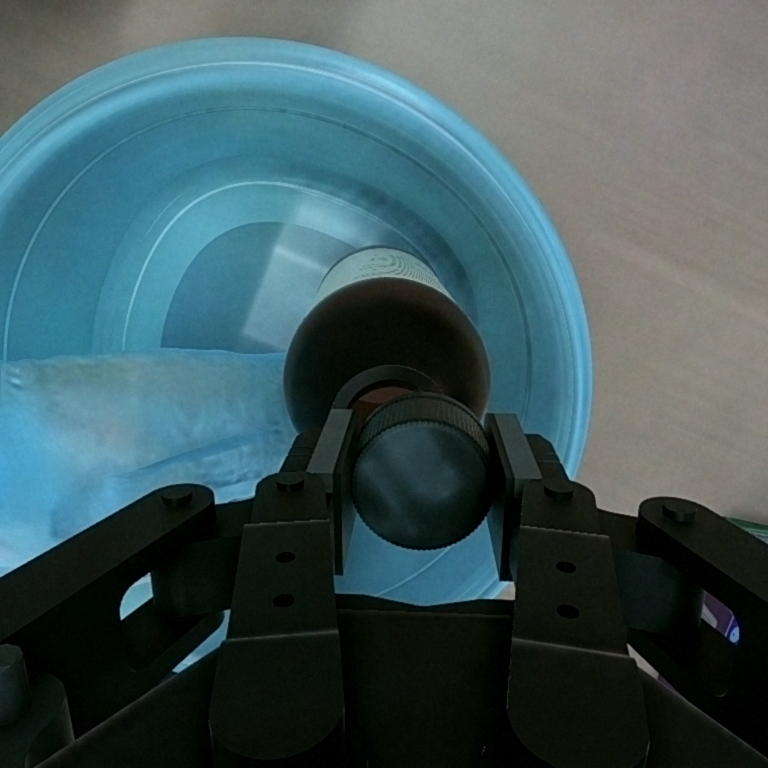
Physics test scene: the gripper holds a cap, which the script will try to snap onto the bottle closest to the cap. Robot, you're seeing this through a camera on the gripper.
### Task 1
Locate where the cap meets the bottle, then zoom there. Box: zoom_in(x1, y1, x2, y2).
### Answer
zoom_in(280, 300, 550, 570)
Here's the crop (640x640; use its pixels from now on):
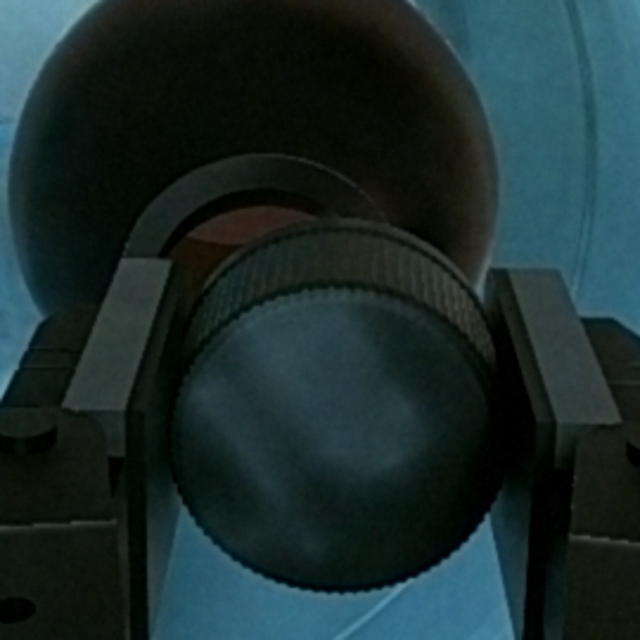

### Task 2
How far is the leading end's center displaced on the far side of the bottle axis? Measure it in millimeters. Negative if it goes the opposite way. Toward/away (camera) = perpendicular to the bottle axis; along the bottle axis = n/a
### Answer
0

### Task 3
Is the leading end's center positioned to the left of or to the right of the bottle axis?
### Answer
right
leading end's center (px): (337, 368)
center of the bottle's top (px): (262, 295)
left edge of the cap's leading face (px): (180, 383)
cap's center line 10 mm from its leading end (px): (337, 411)
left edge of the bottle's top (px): (117, 313)
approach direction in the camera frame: [-0.01, -0.29, 0.96]
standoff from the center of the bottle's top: 23 mm
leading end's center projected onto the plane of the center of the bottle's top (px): (323, 288)
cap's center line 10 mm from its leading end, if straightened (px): (345, 411)
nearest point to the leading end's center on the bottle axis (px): (268, 377)
